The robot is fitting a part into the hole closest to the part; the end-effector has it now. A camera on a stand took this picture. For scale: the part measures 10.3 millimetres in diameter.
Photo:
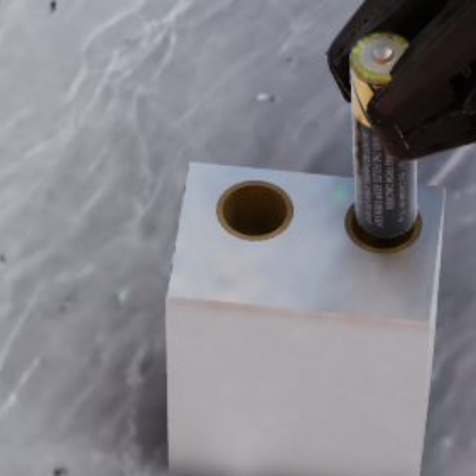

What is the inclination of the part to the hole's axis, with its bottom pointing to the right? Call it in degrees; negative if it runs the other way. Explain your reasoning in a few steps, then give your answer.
Bottom at (386,214)
30 mm back along its center line: (383,105)
If it were straight, that would be at (392,99)
The difference has a component of 8.9 px to the left
At about 6.22 px/mm, that's 8.9 / 6.22 = 1.4 mm
Its upper end leans asin(1.4 / 30) = 3° that way, so its bottom points to the right
So: 3

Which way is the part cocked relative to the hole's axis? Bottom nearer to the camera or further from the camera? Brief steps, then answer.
If it were straight, the part would be seen about 38° from end-on
It's seen about 36° from end-on
Its upper end leans 38 - 36 = 2° nearer to the camera, so its bottom points further from the camera
So: Further
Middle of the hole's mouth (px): (383,223)
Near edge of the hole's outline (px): (381,248)
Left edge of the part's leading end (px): (355,213)
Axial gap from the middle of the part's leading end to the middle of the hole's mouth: 2.4 mm
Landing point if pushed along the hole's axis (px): (386,223)
